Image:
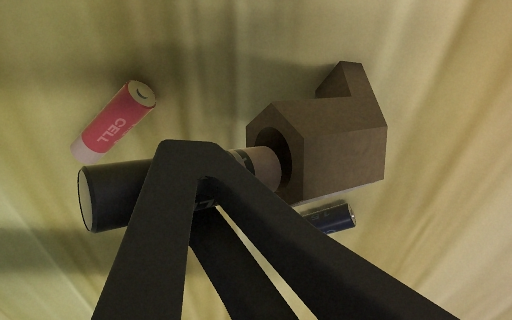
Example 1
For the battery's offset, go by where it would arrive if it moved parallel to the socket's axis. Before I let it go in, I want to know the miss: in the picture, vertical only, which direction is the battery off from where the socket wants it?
Down
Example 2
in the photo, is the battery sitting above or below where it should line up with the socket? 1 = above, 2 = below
2
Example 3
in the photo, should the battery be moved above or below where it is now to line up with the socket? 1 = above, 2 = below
1
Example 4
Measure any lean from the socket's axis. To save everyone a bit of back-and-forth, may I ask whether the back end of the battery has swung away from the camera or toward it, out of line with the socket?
Toward
